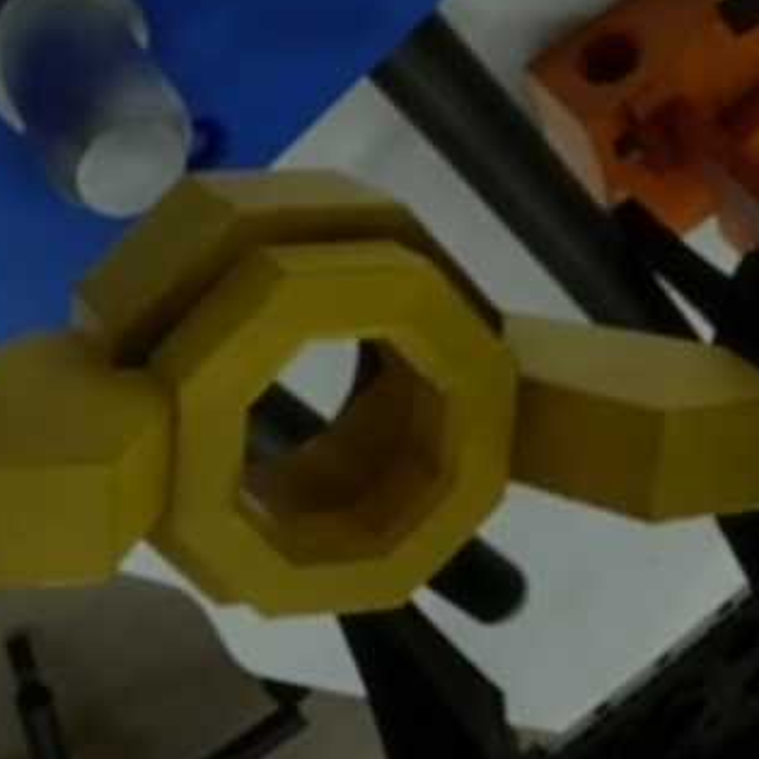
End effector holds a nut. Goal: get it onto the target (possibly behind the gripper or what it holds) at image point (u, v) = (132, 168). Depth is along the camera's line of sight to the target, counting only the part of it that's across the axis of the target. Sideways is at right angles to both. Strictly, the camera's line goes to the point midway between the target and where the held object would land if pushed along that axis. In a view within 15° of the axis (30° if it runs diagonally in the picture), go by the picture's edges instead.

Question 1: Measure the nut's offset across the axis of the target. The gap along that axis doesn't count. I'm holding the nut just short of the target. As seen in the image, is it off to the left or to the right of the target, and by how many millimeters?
To the right, 0.7 mm

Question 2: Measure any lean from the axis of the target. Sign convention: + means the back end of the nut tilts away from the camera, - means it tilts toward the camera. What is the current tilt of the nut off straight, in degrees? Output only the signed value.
-24.6

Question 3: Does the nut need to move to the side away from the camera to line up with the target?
No

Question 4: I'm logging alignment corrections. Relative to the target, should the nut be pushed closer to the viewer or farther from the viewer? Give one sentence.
It should be pushed closer to the viewer.
